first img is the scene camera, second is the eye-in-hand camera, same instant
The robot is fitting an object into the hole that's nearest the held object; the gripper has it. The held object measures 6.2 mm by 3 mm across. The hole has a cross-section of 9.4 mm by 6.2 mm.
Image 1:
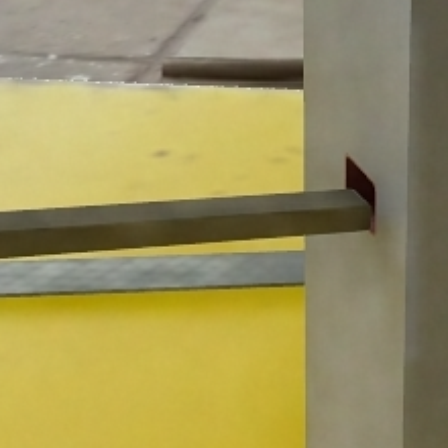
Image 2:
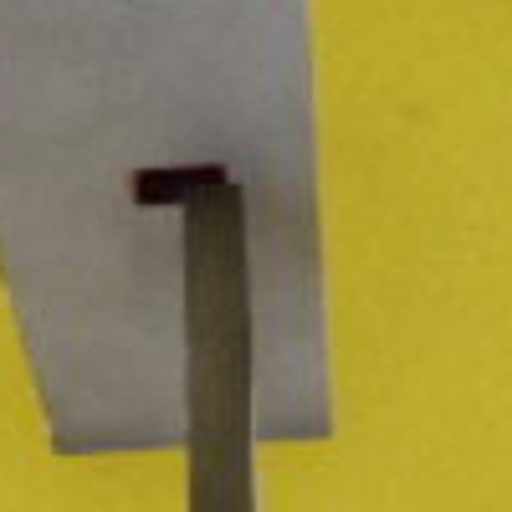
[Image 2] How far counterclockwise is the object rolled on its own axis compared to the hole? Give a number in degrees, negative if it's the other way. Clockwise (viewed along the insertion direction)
3
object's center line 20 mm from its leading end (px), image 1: (187, 221)
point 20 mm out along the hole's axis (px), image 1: (188, 219)
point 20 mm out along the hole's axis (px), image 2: (184, 356)
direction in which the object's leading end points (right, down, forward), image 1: [0.94, -0.02, 0.34]
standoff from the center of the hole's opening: 1.0 mm
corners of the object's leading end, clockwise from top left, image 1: (354, 187), (373, 206), (372, 232), (352, 212)
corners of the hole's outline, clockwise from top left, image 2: (129, 171), (223, 164), (227, 200), (136, 206)
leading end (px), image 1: (362, 209)
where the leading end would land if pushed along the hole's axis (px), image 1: (370, 208)

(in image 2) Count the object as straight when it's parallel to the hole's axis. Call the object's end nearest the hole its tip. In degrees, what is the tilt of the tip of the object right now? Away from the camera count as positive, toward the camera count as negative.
+5°

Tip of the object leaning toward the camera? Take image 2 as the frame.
No
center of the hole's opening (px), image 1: (360, 194)
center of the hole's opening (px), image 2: (179, 185)
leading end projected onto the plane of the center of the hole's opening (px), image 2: (213, 184)
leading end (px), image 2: (213, 192)
